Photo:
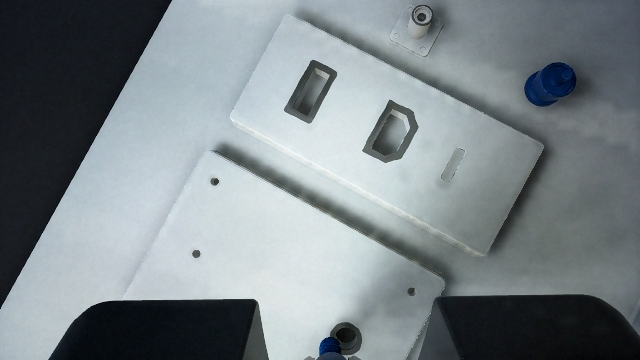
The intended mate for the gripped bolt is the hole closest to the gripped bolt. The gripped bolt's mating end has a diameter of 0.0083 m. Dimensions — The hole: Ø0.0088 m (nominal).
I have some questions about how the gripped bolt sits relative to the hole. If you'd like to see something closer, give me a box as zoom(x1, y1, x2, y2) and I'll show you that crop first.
zoom(290, 260, 390, 360)
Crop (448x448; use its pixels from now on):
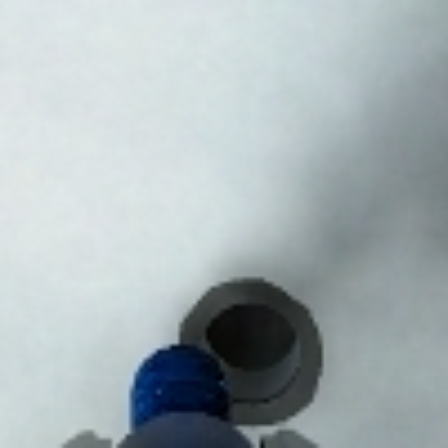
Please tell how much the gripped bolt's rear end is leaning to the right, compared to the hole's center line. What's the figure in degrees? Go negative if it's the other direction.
4.2
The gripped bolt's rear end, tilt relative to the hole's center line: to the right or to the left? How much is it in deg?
4.2° right
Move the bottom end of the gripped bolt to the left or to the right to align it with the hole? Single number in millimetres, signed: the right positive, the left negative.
5.7
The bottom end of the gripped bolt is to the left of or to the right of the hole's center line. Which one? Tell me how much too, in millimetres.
5.7 mm left
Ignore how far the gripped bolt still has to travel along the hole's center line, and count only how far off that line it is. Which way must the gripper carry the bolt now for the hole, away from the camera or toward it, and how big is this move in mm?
Toward the camera, 2.4 mm.
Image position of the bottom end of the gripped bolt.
(180, 389)
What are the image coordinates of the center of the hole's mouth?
(250, 353)
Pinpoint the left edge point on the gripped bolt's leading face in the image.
(131, 385)
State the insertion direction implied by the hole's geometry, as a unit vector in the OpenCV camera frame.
[0.07, 0.05, 1.00]
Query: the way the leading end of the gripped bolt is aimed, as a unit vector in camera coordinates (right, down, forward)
[0.00, -0.03, 1.00]
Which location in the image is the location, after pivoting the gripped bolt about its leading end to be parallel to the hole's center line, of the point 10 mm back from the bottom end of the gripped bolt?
(174, 428)
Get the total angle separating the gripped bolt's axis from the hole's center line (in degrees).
5.9
